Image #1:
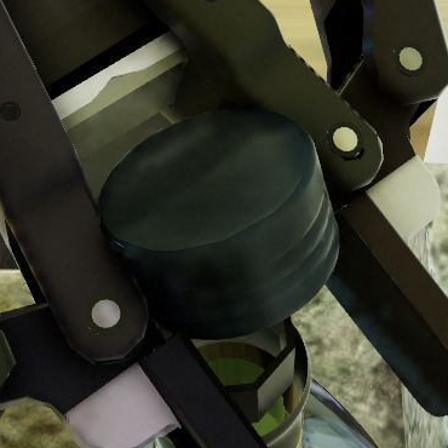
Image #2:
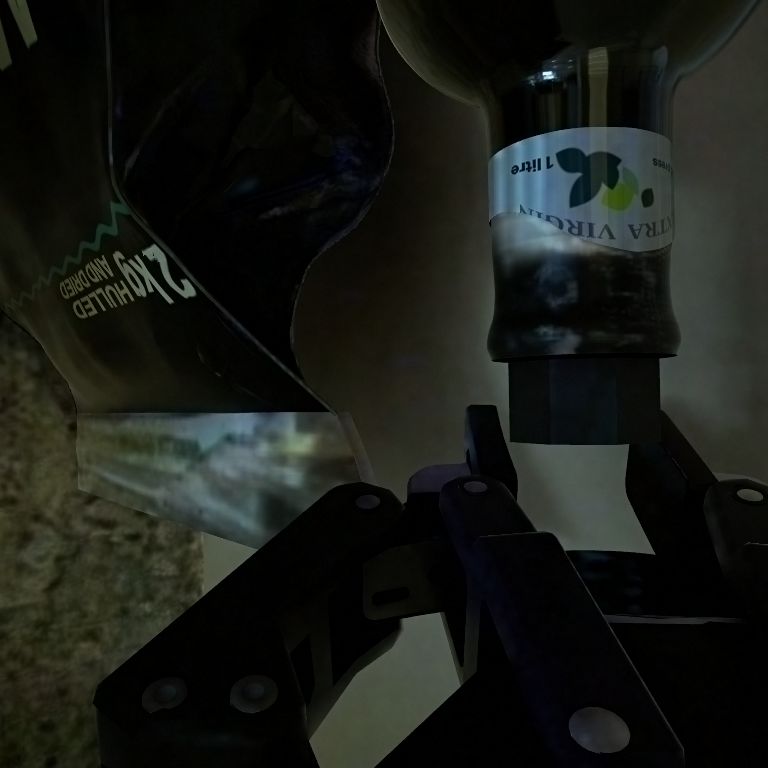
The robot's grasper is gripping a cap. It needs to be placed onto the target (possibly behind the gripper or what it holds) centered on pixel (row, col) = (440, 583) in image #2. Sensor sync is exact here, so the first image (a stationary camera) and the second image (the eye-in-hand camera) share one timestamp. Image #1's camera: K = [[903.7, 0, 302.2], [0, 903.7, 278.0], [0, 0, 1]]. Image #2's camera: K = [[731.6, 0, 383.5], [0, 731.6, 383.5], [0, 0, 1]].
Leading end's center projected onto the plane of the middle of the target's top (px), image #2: (593, 439)
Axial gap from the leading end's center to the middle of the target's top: 22.8 mm
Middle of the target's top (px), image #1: (220, 328)
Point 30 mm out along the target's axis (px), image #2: (586, 609)
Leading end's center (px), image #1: (237, 260)
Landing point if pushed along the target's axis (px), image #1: (240, 331)

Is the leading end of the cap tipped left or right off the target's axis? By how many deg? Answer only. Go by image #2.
Left, 1°
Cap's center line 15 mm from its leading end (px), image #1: (207, 186)
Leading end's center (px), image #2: (596, 564)
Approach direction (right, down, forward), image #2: [-0.02, -1.00, 0.02]

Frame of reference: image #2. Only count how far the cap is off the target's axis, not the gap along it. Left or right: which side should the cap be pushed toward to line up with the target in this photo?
left

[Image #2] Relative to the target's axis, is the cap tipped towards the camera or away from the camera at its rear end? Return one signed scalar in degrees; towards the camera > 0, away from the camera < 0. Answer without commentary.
+21

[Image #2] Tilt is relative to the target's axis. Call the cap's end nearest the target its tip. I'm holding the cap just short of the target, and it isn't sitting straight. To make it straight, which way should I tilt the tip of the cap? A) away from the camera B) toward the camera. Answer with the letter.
B
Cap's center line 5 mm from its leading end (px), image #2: (597, 593)
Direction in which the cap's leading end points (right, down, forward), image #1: [0.24, 0.69, 0.68]

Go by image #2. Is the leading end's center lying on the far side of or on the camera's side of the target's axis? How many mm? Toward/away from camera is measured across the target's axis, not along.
Far side, 3.1 mm
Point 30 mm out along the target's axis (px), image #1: (212, 230)

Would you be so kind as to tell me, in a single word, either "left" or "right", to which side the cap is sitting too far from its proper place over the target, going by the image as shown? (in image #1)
right

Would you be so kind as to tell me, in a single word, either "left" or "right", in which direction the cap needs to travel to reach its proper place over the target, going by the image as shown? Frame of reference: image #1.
left
